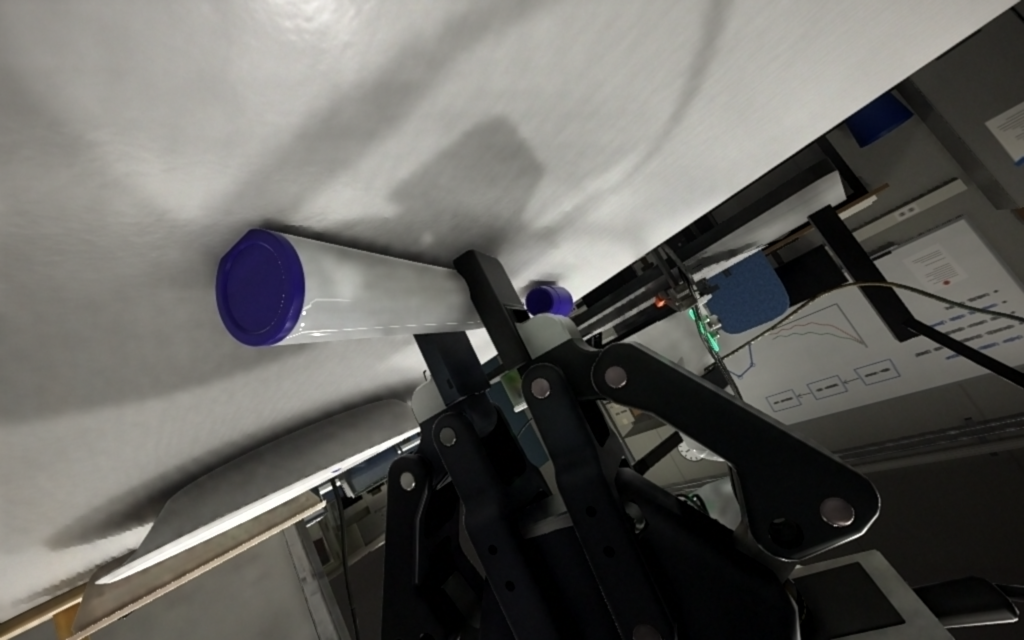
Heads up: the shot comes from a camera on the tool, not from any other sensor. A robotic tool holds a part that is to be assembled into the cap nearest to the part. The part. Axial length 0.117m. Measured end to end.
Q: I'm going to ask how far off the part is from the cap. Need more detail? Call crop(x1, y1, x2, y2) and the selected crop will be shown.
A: crop(480, 250, 580, 350)
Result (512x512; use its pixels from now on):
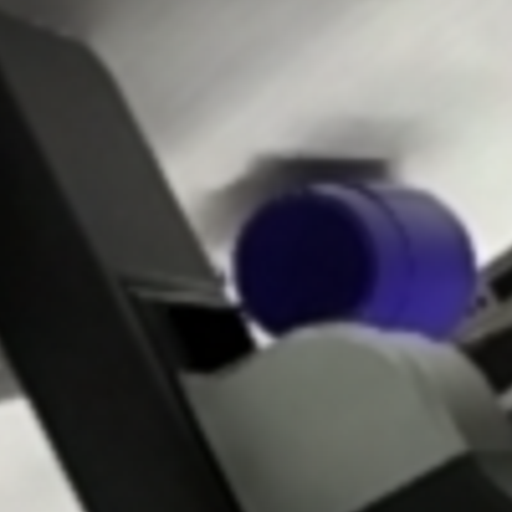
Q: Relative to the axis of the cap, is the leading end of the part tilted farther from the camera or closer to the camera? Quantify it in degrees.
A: Hard to tell from this view: probably between 14° closer and 26° farther. A closer look or another angle would help.
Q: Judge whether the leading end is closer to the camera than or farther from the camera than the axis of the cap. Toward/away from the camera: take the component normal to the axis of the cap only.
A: farther
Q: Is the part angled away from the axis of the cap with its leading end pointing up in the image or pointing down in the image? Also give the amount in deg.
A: Can't tell exactly from this view: probably between 31° up and 9° down. A closer look or another angle would help.
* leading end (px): (213, 288)
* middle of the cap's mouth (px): (303, 268)
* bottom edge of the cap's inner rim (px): (301, 336)
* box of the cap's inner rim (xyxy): [240, 200, 367, 335]
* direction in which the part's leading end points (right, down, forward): [0.38, -0.01, 0.92]
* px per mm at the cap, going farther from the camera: 10.2
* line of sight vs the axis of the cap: 19°
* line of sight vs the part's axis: 21°
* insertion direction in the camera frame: [0.40, -0.03, 0.92]
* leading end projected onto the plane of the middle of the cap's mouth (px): (273, 289)
